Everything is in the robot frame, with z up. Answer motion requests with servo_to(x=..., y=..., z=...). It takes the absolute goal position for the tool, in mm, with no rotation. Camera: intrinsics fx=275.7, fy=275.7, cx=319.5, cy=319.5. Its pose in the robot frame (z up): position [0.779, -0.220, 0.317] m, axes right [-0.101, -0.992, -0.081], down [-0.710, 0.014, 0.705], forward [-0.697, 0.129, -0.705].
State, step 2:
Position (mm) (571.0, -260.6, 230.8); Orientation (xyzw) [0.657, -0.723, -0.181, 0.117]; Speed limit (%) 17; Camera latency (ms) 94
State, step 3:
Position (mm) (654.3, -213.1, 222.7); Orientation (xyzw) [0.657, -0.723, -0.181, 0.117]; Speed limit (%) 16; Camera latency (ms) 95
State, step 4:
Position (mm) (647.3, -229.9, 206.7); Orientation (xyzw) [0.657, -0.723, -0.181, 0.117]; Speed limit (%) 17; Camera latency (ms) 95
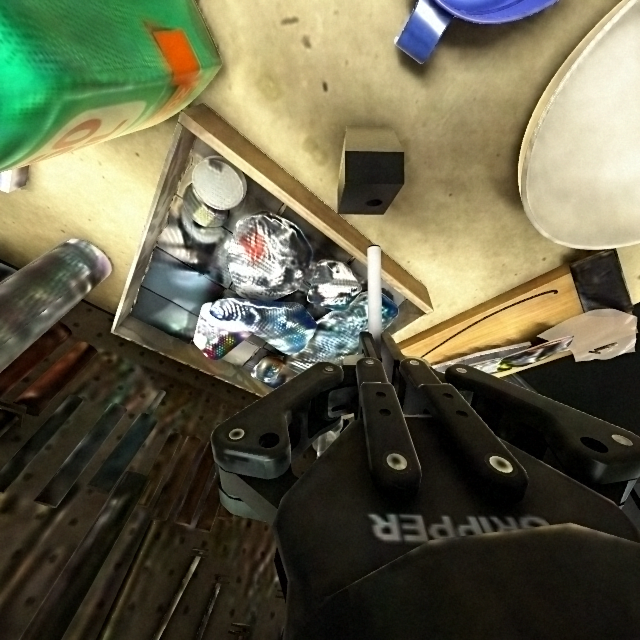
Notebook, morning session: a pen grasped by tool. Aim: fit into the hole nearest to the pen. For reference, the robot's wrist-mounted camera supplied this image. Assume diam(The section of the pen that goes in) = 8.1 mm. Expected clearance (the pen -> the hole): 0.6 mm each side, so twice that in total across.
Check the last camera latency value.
95 ms
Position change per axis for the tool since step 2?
(76.3, 30.7, -24.1)
